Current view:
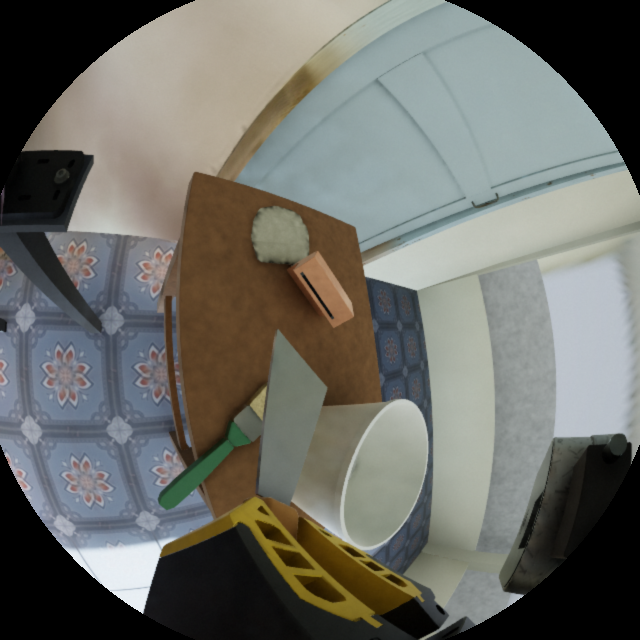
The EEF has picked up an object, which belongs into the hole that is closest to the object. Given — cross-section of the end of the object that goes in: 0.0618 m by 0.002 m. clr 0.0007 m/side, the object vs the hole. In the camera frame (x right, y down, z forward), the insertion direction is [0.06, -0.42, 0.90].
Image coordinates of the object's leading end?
(303,360)
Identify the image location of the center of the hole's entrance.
(317,296)
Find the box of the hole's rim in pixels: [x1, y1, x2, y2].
[302, 274, 332, 317]
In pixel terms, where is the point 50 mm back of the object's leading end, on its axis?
(291,417)
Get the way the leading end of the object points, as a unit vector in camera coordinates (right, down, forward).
[0.08, -0.49, 0.87]
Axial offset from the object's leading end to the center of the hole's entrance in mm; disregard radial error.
Hard to tell at this size: about 123 to 154 mm. A closer look would help.
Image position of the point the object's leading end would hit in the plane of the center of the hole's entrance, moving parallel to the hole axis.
(317,296)
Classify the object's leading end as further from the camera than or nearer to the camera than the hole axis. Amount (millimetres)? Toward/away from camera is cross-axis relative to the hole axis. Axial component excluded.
further, 0.2 mm
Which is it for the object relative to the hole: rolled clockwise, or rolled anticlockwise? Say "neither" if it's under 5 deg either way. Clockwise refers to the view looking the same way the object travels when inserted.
neither
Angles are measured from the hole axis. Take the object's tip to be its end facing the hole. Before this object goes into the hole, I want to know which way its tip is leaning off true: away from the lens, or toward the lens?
Toward the lens
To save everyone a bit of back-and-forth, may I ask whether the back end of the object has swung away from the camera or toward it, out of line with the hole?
Away
